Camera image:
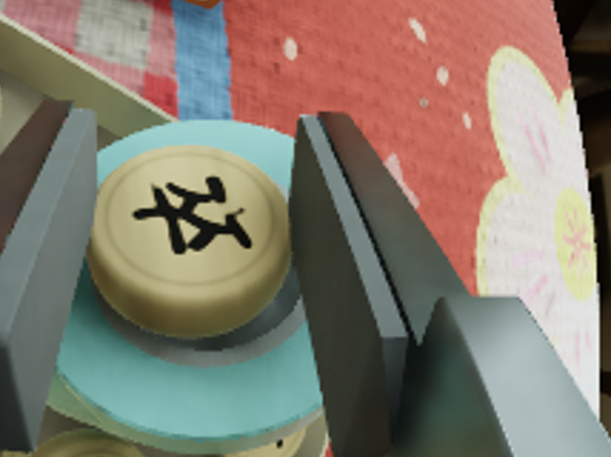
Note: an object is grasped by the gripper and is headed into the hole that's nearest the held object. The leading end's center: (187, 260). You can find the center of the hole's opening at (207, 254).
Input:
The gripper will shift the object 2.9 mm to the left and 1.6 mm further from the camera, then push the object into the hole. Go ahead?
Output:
Not yet. That move goes the wrong way. Swing the object's back end 4.5° to the left and 5.0° nearer to the camera, pivoting on its leading end. Shift the object 2.9 mm to the right and 1.6 mm further from the camera. Then push it straight in.
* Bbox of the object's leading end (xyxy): [95, 190, 279, 343]
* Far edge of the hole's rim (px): (202, 174)
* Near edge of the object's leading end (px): (191, 343)
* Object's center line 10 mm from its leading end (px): (190, 216)
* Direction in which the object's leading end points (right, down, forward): [-0.02, 0.63, 0.78]
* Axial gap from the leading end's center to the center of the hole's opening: 1.5 mm
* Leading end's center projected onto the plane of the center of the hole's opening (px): (188, 265)
